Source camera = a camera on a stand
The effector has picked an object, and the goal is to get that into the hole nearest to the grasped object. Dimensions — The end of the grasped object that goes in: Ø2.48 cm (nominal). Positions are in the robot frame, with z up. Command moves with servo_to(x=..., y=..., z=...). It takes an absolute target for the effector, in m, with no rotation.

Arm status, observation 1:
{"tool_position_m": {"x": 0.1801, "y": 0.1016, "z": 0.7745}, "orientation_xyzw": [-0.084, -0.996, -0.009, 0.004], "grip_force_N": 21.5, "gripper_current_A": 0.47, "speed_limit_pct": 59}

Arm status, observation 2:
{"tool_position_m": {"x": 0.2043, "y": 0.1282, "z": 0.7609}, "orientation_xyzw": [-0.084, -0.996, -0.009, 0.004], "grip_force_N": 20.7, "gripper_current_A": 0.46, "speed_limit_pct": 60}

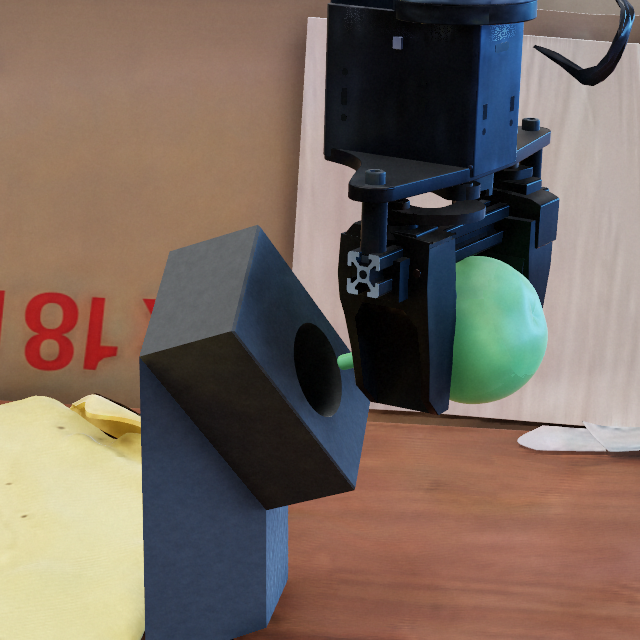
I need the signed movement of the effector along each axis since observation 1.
{"x": 0.0242, "y": 0.0266, "z": -0.0136}
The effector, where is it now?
{"x": 0.2043, "y": 0.1282, "z": 0.7609}
